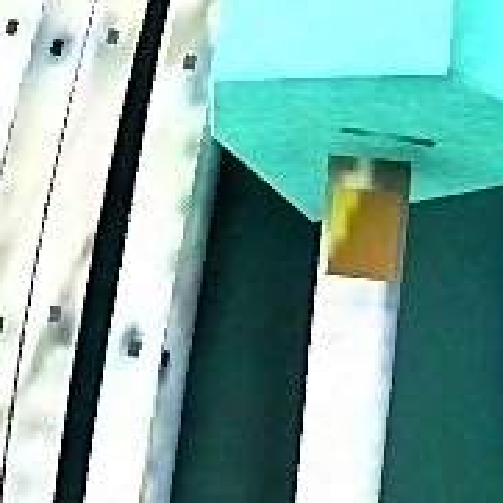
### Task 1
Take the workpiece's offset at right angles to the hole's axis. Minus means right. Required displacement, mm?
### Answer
-2 mm

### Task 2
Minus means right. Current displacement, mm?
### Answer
2 mm

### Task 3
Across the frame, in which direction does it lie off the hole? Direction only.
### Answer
left

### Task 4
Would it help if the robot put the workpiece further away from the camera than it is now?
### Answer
No

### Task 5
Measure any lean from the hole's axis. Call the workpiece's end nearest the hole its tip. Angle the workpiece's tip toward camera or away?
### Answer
away

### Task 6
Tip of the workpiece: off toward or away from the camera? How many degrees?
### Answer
Toward, 4.9°

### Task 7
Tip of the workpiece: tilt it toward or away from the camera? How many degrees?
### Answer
Away, 4.9°
